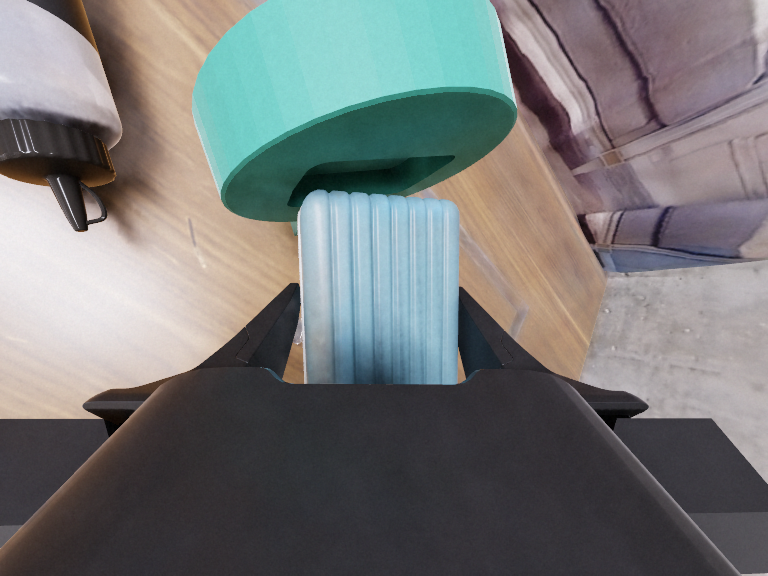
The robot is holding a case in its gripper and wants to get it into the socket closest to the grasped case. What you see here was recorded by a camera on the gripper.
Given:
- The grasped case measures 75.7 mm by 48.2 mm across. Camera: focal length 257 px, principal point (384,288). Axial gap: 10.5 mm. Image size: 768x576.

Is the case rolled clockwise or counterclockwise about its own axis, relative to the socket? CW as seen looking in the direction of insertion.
Counterclockwise

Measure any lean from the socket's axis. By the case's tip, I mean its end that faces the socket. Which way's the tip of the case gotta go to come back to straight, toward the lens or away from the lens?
Toward

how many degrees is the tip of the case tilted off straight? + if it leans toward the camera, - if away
-2°

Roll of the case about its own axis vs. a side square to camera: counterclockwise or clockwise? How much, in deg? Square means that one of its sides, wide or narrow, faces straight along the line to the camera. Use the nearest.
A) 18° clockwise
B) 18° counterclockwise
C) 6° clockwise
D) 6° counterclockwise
A
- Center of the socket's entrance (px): (371,182)
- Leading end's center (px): (375,201)
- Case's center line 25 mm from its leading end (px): (376,251)
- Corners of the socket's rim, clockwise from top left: (308,163), (463,154), (402,192), (282,209)
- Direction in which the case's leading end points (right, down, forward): [-0.01, -1.00, -0.09]
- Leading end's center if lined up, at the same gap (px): (376,202)
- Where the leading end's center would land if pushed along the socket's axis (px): (369,180)
